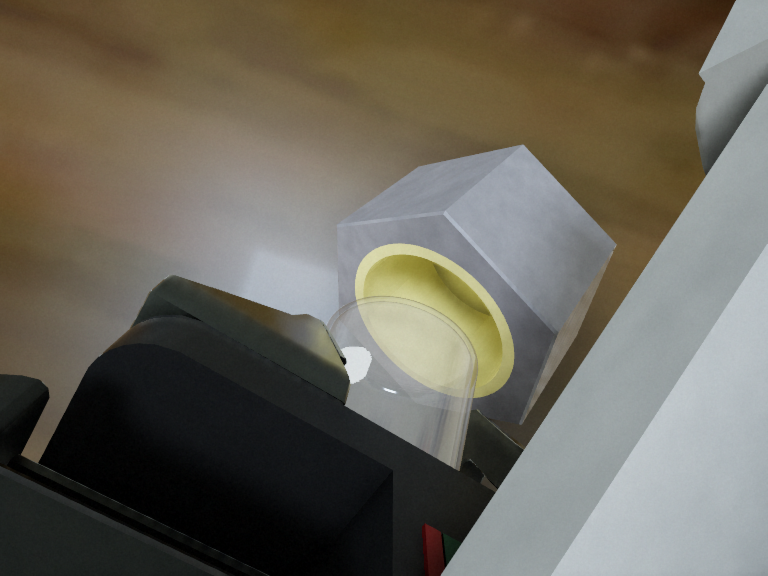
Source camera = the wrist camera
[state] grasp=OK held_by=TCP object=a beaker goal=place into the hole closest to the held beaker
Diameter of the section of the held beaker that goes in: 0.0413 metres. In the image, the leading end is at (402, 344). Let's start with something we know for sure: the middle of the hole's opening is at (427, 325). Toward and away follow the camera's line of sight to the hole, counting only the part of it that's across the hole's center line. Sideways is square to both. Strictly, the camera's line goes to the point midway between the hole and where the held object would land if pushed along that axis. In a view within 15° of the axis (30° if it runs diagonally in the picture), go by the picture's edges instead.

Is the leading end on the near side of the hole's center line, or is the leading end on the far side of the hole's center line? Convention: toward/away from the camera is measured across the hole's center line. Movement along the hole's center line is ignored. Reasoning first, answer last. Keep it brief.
Leading end at (402, 344), hole at (427, 325)
Gap along the axis ≈ 7.5 mm
Pushed straight in, it lands at (418, 328)
Its miss has a component of 8.5 px to the far side
Scale that way ≈ 2.25 px/mm
Offset = 8.5 / 2.25 = 3.8 mm
=> Far side
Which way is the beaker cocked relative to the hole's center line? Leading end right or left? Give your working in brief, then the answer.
Leading end at (402, 344)
20 mm back along its center line: (382, 407)
If it were straight, that would be at (355, 393)
The difference has a component of 28.3 px right
At about 4.19 px/mm, that's 28.3 / 4.19 = 6.8 mm
Its tail end leans asin(6.8 / 20) = 20° that way, so its leading end points left
=> Left
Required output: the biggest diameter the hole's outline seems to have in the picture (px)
165 px
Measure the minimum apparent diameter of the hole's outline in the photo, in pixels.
101 px
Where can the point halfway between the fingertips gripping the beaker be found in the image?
(386, 383)
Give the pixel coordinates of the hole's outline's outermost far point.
(396, 357)
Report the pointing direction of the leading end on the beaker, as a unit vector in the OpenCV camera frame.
[0.27, -0.68, 0.68]
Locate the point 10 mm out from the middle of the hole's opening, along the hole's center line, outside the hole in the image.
(406, 347)
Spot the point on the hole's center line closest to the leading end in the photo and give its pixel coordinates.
(412, 342)
